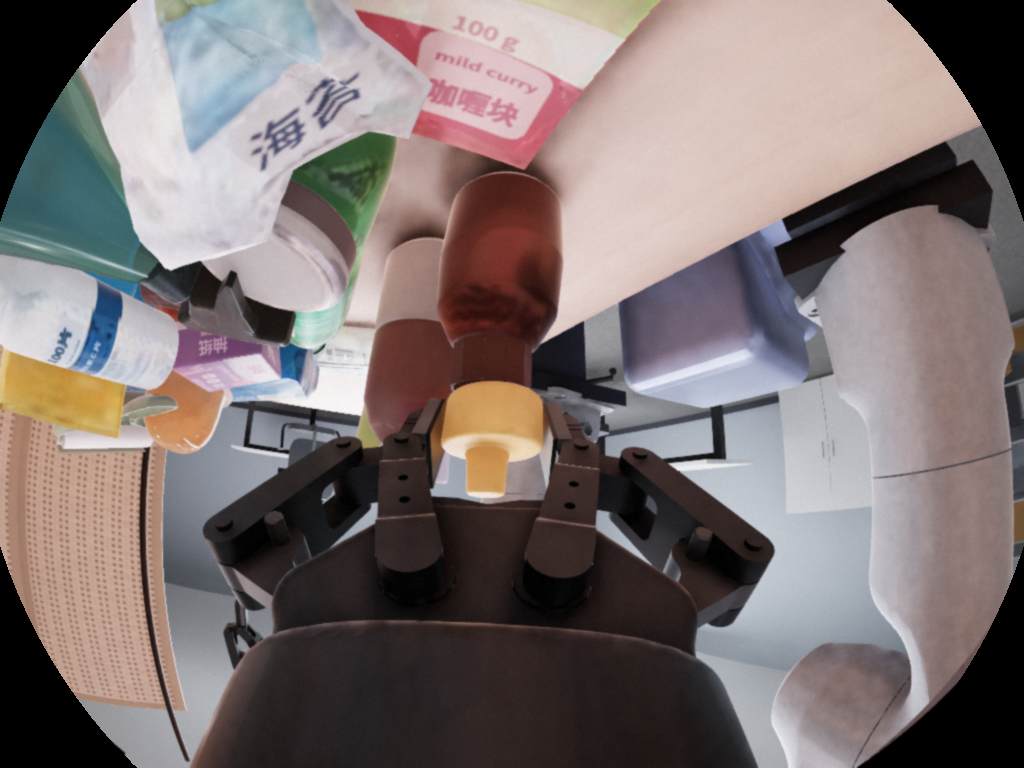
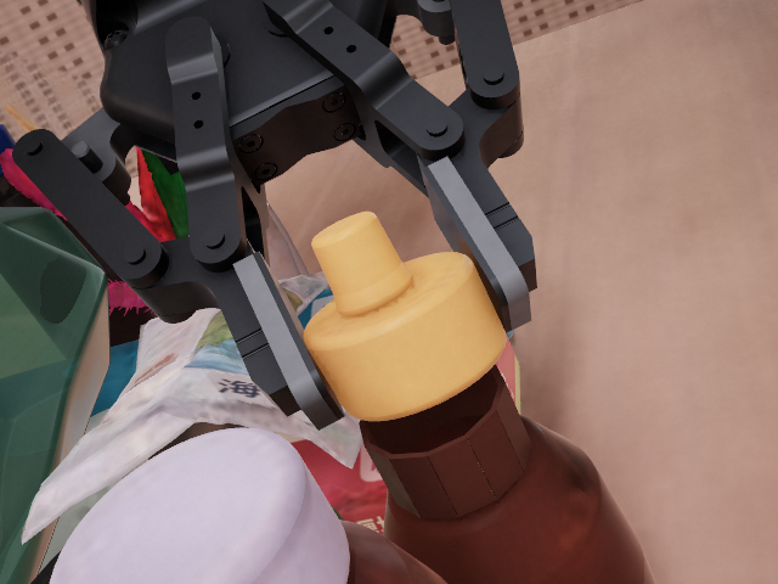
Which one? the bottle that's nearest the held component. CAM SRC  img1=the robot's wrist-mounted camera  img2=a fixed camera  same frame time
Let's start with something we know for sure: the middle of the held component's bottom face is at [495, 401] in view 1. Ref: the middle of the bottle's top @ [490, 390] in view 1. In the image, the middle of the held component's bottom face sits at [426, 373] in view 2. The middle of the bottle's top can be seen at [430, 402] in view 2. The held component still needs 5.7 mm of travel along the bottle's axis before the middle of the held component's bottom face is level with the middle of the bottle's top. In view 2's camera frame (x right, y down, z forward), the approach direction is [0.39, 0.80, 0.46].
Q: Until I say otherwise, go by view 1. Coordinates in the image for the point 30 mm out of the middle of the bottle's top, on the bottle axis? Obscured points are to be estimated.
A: [487, 459]

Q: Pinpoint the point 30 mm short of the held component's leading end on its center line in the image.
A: [492, 471]

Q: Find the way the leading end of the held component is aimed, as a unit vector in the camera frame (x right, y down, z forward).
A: [0.01, -0.89, 0.46]

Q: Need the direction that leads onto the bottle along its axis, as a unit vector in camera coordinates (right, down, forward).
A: [0.03, -0.96, 0.27]

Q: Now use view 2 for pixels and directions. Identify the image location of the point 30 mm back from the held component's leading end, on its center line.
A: [369, 256]

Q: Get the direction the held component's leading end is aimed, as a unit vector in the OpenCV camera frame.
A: [0.42, 0.87, 0.26]

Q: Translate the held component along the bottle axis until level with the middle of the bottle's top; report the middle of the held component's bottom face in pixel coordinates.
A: [435, 392]

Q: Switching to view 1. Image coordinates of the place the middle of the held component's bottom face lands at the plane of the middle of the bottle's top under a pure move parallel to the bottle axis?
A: [495, 388]

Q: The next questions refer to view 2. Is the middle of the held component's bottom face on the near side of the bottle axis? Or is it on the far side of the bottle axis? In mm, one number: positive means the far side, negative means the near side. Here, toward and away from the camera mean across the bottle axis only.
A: 2.7

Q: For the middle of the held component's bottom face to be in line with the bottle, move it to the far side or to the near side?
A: near side

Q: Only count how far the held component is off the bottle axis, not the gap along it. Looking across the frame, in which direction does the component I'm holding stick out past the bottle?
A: To the right.

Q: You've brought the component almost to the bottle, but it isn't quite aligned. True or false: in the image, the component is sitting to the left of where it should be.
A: False

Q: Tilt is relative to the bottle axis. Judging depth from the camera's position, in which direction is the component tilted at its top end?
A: Away from the camera's position

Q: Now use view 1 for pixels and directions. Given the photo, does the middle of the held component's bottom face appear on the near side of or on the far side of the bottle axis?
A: near side

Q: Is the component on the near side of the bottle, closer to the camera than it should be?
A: Yes
